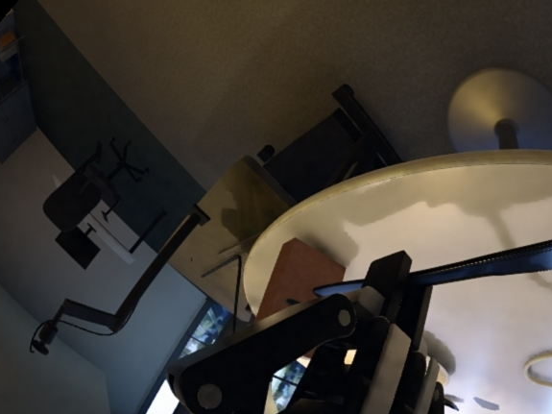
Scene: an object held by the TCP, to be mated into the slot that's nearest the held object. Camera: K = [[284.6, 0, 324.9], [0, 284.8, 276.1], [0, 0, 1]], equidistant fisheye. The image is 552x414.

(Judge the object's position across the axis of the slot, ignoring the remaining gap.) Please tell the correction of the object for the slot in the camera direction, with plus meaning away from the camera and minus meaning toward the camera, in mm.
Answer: -2 mm
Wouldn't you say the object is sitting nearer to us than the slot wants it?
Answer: No
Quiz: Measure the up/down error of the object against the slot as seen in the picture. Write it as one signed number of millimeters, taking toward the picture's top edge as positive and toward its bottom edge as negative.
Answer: +6 mm
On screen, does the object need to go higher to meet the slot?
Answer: No
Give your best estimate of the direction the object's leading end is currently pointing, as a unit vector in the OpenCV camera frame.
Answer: [-0.59, 0.15, 0.79]
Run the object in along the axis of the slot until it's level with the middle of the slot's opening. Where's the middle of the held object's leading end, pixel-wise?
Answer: (301, 298)
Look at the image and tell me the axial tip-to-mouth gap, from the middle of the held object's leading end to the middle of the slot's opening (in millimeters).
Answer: 22 mm
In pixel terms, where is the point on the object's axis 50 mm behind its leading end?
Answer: (372, 287)
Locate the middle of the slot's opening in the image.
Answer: (299, 306)
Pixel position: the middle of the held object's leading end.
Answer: (318, 295)
